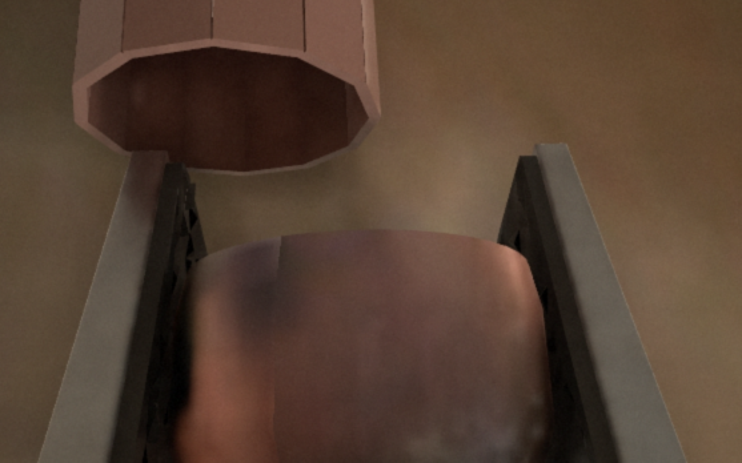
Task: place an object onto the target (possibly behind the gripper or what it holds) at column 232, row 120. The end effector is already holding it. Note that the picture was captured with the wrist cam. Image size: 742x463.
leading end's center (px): (360, 279)
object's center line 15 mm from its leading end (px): (363, 415)
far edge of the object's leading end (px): (349, 313)
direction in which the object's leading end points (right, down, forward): [-0.04, -0.94, 0.34]
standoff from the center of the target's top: 18.7 mm
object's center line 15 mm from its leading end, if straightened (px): (366, 415)
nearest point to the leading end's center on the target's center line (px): (230, 276)
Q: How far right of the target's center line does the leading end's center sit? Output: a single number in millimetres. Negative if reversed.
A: +14.2
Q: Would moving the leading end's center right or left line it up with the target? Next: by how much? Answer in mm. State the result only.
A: left, 14.2 mm
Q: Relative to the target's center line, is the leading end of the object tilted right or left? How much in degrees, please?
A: right, 1°
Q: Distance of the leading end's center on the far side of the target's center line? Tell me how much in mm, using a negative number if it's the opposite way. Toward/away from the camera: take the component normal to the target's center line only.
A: +3.5
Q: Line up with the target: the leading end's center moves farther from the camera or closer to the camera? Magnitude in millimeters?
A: closer, 3.5 mm
